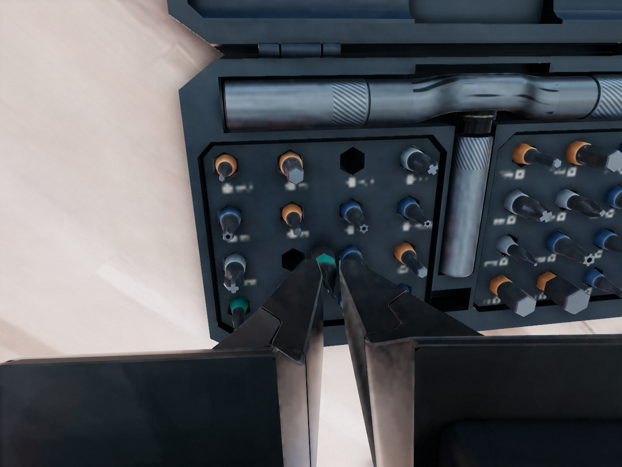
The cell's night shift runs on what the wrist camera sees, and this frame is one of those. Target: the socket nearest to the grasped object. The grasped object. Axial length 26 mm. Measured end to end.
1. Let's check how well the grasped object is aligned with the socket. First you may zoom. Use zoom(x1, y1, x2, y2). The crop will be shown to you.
zoom(270, 220, 380, 330)
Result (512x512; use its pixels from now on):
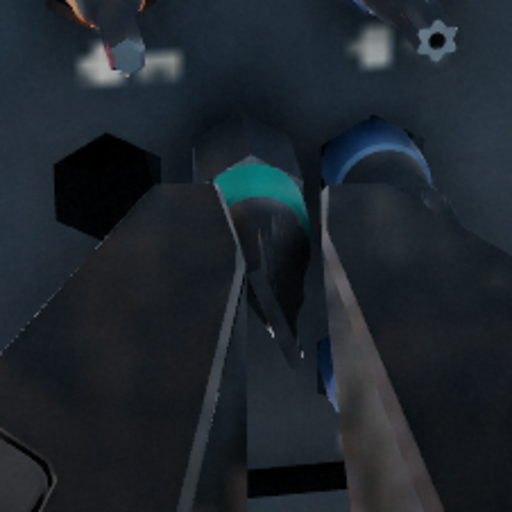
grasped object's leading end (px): (240, 162)
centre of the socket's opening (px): (107, 188)
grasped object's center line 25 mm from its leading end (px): (275, 315)
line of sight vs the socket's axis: 26 degrees
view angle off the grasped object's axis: 19 degrees
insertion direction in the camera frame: [-0.14, -0.36, 0.92]
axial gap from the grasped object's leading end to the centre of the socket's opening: 1.6 mm
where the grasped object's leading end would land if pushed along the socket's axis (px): (236, 152)
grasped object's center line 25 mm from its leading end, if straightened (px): (317, 355)
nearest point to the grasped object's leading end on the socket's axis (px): (110, 198)
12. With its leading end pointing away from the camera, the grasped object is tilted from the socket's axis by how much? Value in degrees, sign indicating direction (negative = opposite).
7
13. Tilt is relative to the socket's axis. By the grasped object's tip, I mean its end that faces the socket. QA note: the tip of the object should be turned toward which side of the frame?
Left
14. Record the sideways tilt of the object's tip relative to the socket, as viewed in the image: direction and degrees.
Right, 3°
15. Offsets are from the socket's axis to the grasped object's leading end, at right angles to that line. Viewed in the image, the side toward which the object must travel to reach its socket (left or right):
Left
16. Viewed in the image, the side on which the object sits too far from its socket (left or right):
Right
